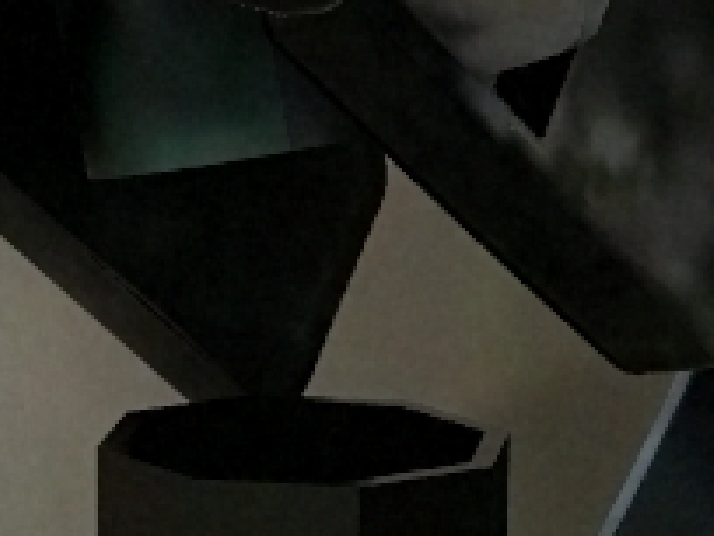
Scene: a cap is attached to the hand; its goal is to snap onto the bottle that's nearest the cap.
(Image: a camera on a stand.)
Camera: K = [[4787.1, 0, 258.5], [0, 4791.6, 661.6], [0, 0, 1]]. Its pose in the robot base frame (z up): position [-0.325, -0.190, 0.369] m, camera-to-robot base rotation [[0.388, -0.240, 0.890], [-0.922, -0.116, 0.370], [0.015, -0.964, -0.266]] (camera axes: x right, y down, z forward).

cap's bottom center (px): [340, 132]
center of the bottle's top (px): [306, 438]
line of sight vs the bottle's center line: 77°
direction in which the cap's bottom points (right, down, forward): [0.18, 0.97, 0.14]
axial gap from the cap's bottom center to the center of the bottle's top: 0.018 m
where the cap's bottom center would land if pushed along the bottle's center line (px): [335, 428]
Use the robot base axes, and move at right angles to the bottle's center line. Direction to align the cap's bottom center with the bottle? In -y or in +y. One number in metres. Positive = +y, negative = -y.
0.001
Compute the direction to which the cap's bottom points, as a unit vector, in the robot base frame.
[-0.04, -0.23, -0.97]
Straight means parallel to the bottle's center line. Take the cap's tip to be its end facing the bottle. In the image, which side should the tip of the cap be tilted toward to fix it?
Left
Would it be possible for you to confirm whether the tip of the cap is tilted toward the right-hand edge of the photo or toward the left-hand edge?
It is tilted toward the right-hand edge.
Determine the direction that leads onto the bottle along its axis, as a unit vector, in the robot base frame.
[0.00, 0.00, -1.00]
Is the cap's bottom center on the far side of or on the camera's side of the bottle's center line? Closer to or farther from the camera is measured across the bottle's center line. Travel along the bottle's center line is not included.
far side
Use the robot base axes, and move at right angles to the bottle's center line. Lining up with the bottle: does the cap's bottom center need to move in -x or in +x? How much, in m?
0.003 m -x
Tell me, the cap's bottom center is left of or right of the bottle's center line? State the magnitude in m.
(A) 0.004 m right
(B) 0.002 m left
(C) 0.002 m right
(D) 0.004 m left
C
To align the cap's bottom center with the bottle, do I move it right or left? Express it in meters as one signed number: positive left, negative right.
0.002
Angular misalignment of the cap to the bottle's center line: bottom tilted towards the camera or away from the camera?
towards
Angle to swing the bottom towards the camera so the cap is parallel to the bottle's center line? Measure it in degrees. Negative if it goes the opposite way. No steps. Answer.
-7
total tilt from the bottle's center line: 13°
